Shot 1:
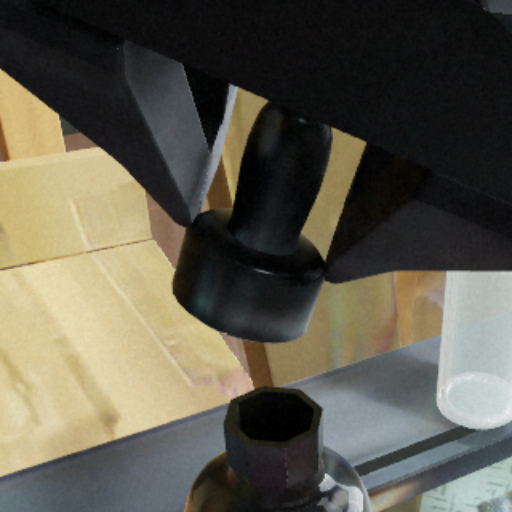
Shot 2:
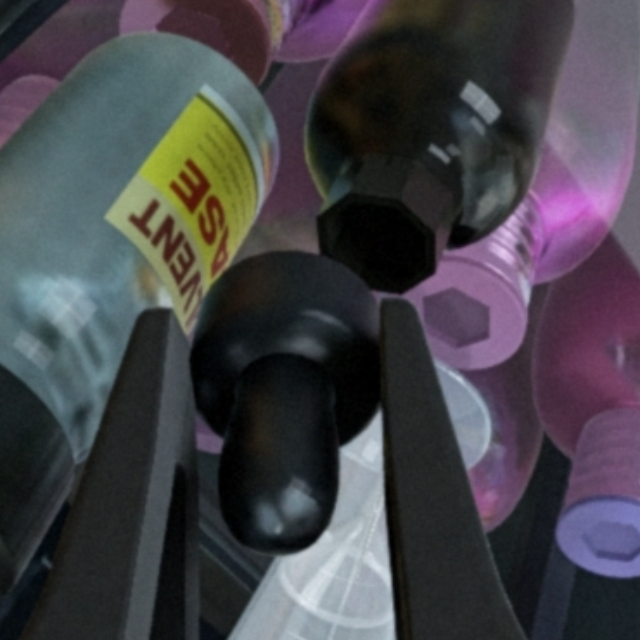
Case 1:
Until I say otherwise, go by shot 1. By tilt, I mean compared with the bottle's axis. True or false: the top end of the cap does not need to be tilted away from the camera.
True
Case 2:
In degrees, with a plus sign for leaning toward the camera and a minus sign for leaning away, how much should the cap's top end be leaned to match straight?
+5°
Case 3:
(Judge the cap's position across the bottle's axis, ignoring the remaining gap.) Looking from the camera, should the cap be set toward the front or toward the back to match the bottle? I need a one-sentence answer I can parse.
It should be set toward the front.
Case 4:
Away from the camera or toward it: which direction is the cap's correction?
Toward the camera.
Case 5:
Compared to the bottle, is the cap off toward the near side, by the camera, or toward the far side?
Toward the far side, 3.2 mm.
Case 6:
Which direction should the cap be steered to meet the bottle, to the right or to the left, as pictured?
It should be steered to the right.
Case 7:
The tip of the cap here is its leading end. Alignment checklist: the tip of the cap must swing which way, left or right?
right
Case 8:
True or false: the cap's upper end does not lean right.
false
